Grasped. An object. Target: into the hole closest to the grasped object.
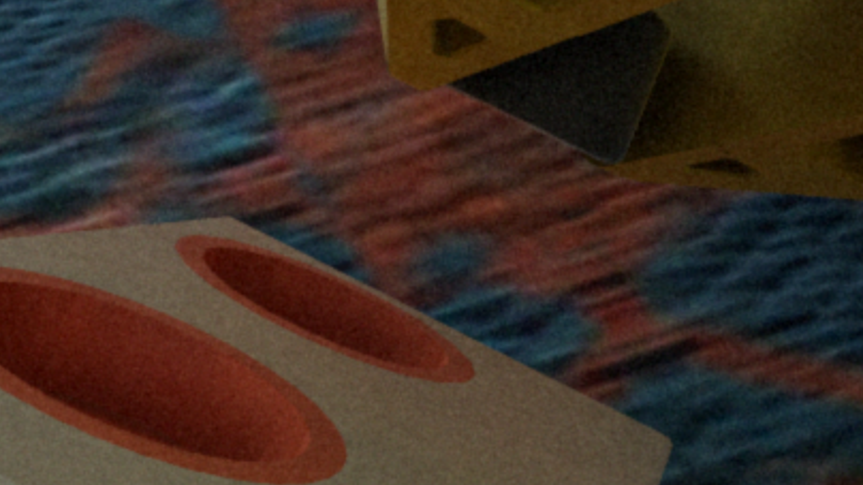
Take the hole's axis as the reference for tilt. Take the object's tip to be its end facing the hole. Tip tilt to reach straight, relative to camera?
3.2° away from the camera.

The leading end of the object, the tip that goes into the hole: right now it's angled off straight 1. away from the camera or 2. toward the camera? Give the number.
2

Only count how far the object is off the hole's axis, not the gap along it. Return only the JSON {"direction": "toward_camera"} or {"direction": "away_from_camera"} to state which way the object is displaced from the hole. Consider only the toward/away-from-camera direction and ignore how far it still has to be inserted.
{"direction": "away_from_camera"}

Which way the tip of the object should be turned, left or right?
It should be turned to the right.

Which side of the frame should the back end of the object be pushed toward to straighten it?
Left

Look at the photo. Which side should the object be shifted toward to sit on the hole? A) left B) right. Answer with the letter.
A

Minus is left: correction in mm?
-7.7 mm

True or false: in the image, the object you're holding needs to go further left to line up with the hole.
True
